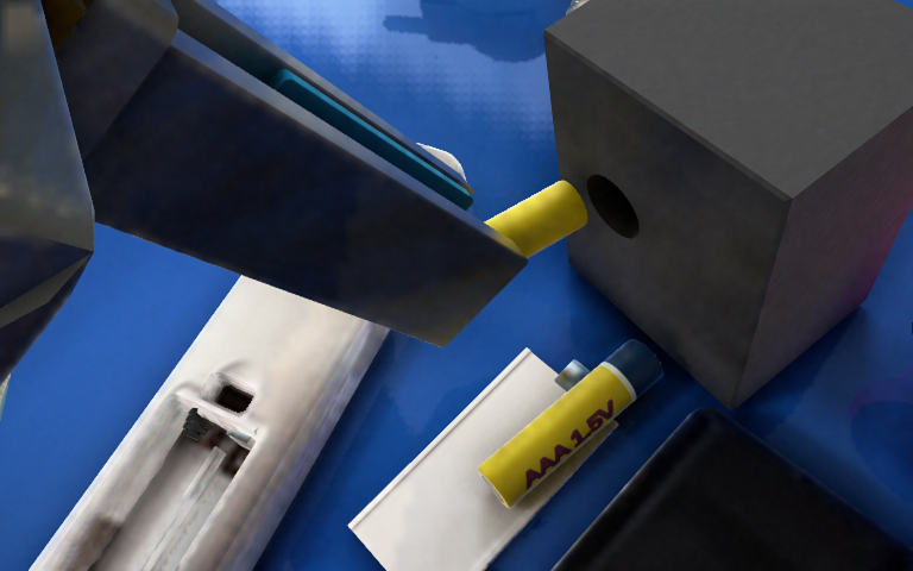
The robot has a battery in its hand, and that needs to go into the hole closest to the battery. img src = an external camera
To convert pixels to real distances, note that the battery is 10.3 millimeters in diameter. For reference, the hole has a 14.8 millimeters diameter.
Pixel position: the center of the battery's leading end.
(573, 202)
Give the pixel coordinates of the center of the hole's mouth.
(612, 206)
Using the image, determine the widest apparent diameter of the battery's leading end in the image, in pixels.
51
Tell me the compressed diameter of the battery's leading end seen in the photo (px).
19
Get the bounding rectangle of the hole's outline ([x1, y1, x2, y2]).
[587, 174, 639, 238]
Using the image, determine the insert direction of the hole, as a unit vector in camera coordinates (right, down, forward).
[0.80, -0.57, 0.20]
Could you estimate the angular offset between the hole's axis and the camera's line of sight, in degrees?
65.7
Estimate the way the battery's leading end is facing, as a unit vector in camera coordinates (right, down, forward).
[0.86, -0.48, 0.19]
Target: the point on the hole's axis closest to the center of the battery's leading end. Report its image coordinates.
(597, 218)
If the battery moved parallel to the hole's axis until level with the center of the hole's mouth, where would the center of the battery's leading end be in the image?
(588, 191)
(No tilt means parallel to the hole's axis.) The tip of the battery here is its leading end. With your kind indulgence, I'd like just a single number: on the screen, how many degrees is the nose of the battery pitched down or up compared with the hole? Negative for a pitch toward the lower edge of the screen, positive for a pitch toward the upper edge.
-6.1°
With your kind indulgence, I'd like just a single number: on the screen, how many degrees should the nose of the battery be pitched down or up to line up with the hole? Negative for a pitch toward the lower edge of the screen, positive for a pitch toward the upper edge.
+6.1°
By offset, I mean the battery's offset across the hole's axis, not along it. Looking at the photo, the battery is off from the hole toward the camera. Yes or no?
No
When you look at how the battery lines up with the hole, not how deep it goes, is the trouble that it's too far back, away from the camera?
Yes
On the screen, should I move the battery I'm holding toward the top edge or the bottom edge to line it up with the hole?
bottom
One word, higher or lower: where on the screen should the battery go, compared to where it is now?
lower
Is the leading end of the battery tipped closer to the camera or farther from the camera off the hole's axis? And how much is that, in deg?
0.3 degrees closer
